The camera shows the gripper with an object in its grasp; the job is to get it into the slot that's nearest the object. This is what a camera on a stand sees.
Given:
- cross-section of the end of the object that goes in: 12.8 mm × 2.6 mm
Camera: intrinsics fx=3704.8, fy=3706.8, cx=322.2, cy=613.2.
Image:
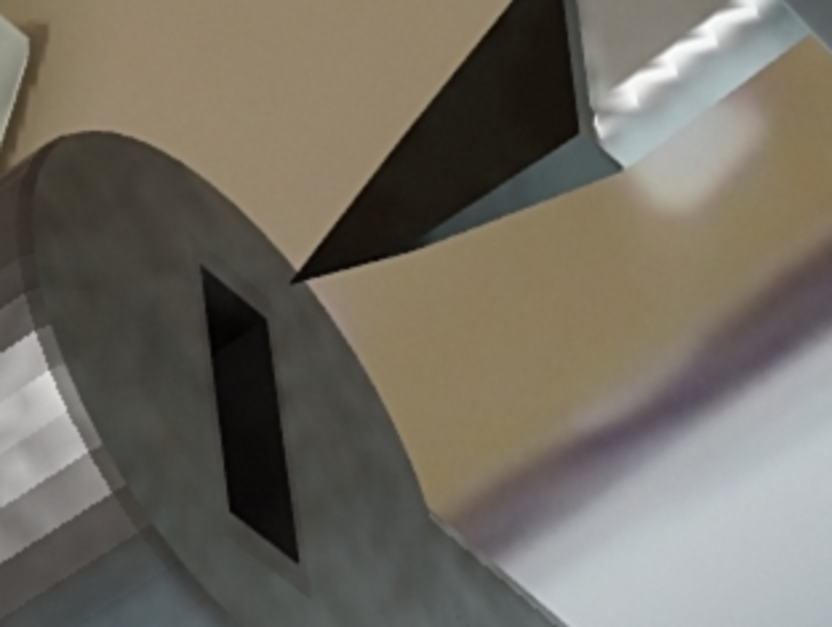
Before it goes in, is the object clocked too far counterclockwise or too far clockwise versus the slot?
clockwise
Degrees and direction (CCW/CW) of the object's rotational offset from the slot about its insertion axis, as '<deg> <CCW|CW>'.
6 CW
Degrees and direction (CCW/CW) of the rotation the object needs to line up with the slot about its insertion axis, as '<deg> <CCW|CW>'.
6 CCW
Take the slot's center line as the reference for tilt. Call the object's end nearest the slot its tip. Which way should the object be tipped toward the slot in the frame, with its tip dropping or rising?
rising
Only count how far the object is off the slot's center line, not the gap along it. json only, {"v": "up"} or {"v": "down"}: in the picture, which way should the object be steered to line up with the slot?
{"v": "down"}
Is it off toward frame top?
Yes
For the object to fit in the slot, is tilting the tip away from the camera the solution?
No
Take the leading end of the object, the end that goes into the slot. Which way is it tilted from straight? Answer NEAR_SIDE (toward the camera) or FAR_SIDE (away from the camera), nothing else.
FAR_SIDE
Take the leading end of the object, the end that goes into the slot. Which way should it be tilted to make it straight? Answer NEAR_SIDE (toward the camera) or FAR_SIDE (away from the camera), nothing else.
NEAR_SIDE
